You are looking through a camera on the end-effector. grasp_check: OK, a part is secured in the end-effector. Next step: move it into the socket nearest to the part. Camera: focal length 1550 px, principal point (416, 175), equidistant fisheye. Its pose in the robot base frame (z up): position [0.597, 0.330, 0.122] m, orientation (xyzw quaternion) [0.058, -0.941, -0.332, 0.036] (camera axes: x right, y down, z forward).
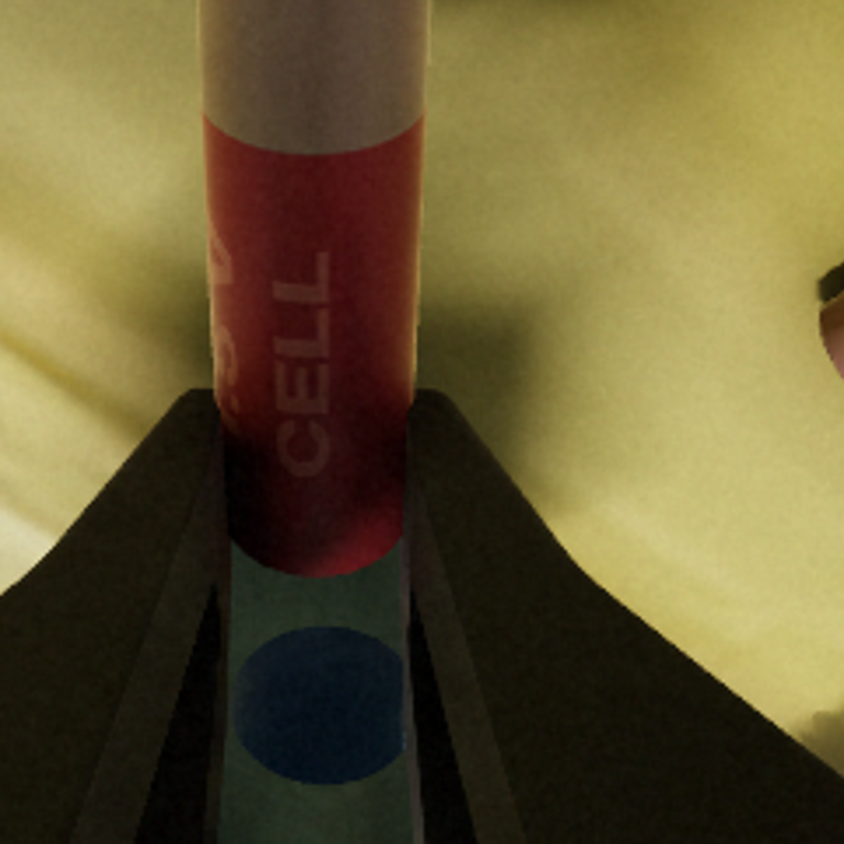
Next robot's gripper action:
Swing the part's rear end 6° toward the camera, pivoting on its leading end. Move the part 1.9 mm toward the camera. Then push it straight in.
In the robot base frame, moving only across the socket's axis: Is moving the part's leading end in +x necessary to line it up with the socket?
No
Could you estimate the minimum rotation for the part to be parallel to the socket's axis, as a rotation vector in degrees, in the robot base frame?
[-6, -1, 0]
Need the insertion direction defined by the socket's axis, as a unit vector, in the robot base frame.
[-0.09, 1.00, 0.00]
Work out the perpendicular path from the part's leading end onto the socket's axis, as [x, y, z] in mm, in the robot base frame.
[-0.7, -0.1, 1.9]
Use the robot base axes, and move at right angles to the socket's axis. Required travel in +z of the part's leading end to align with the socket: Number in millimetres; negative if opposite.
+1.9
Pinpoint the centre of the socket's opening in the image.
(324, 702)
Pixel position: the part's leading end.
(315, 523)
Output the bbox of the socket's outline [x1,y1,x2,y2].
[230, 626, 419, 784]
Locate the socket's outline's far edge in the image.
(324, 625)
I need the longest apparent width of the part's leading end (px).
178 px
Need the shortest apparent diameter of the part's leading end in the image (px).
127 px
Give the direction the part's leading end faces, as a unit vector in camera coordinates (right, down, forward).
[-0.04, 0.84, 0.55]
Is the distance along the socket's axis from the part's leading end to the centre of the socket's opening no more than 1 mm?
No
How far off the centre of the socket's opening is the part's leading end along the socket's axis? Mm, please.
23.8 mm
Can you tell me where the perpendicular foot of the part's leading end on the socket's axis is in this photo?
(324, 543)
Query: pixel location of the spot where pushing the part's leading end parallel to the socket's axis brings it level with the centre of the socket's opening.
(317, 685)
